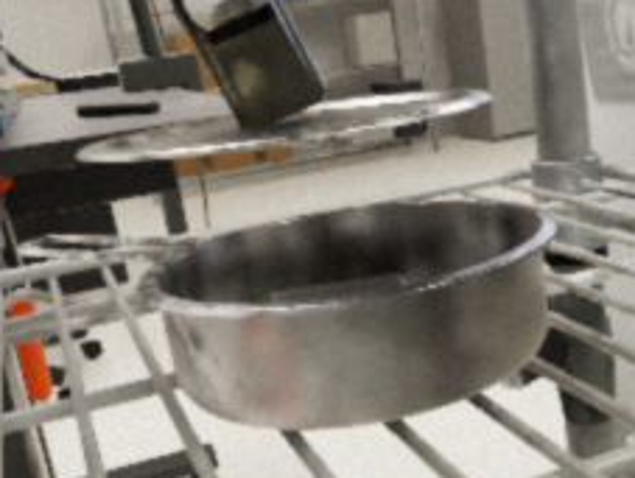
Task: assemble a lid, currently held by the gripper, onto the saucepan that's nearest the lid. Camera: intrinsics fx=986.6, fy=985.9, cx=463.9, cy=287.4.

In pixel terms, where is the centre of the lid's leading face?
(291, 129)
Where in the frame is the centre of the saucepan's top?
(349, 242)
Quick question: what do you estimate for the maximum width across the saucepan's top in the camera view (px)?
425
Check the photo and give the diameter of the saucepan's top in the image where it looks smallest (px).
94
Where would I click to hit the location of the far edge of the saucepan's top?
(340, 205)
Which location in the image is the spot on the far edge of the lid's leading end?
(292, 115)
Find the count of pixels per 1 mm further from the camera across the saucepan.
0.9
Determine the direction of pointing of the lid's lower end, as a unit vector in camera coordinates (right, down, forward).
[0.13, 0.96, 0.26]
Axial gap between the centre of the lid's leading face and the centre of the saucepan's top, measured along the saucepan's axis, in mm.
27.0 mm
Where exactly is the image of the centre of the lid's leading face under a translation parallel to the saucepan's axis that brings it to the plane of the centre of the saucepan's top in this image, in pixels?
(309, 235)
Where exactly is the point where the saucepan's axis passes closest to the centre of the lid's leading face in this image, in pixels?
(332, 130)
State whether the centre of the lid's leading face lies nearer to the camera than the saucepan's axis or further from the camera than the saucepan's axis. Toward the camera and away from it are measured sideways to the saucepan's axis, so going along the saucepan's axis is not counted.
further
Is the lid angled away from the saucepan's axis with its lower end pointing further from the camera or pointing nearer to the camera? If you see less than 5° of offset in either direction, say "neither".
neither
